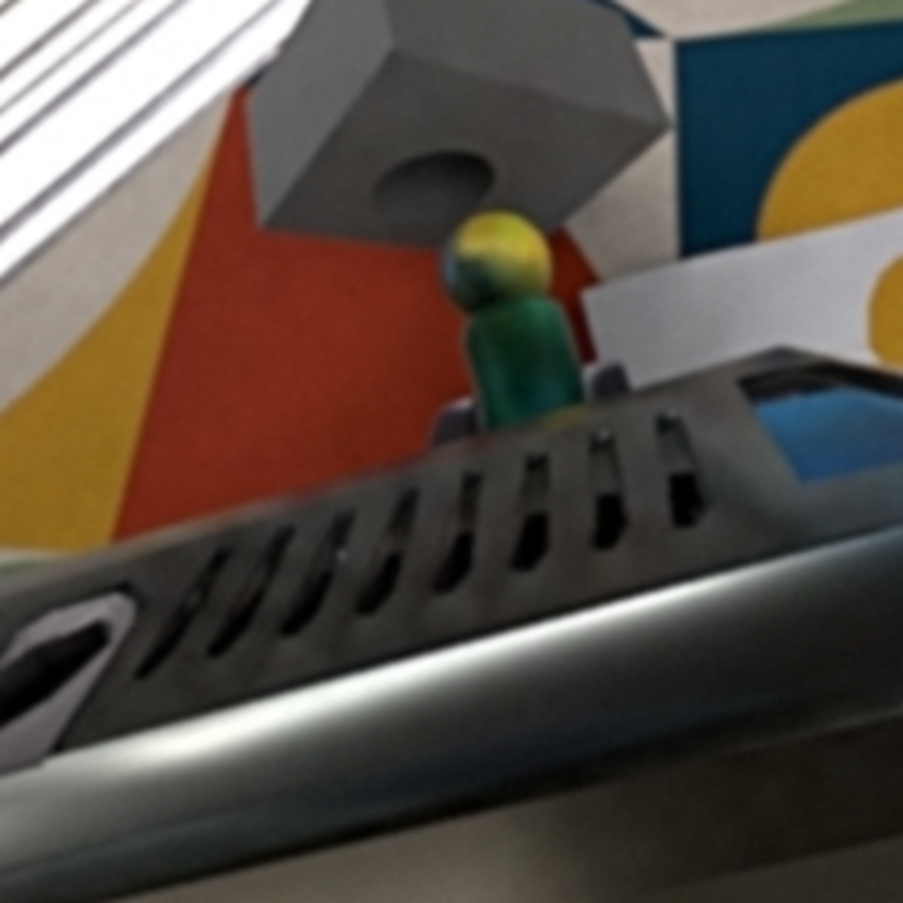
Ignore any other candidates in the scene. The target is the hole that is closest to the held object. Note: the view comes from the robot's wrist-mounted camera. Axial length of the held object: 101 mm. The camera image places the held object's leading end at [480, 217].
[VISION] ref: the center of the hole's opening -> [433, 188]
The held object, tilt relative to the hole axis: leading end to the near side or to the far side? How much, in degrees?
near side, 14 degrees
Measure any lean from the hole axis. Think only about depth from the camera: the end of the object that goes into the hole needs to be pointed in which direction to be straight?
Away from the camera
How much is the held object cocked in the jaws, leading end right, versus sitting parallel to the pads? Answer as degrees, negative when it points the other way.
-1
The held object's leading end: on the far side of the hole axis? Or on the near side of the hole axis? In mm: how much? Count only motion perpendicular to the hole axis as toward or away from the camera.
0 mm
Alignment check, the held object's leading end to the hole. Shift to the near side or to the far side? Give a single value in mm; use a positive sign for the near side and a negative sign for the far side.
0
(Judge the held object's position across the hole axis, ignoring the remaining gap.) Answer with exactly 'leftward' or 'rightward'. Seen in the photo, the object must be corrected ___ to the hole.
leftward
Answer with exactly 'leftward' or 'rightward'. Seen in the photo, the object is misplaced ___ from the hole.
rightward
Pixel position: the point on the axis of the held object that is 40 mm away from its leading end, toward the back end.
[529, 382]
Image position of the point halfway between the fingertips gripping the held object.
[542, 416]
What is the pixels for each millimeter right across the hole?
4.1
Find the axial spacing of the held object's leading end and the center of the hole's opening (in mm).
11 mm
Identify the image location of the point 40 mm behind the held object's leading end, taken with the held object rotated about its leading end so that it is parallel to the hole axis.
[523, 374]
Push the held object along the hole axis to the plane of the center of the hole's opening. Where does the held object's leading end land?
[469, 179]
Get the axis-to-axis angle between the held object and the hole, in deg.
14 degrees
